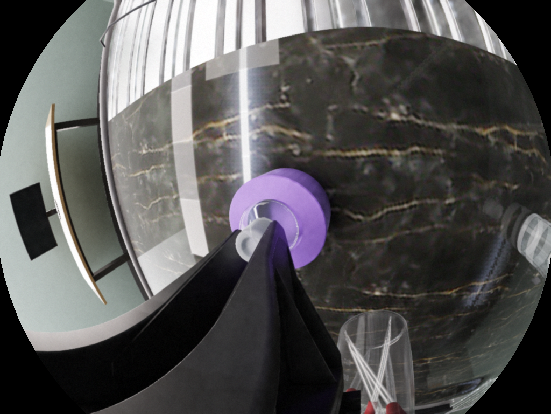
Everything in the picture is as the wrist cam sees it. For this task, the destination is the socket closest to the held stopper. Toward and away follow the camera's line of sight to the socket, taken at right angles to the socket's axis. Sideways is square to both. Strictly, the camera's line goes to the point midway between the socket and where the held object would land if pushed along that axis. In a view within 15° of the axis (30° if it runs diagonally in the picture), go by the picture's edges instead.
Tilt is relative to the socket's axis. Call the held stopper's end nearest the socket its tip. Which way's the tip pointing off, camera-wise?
Away from the camera.
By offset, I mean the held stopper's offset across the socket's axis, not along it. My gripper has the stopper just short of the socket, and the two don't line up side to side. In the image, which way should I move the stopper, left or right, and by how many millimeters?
Right, 2 mm
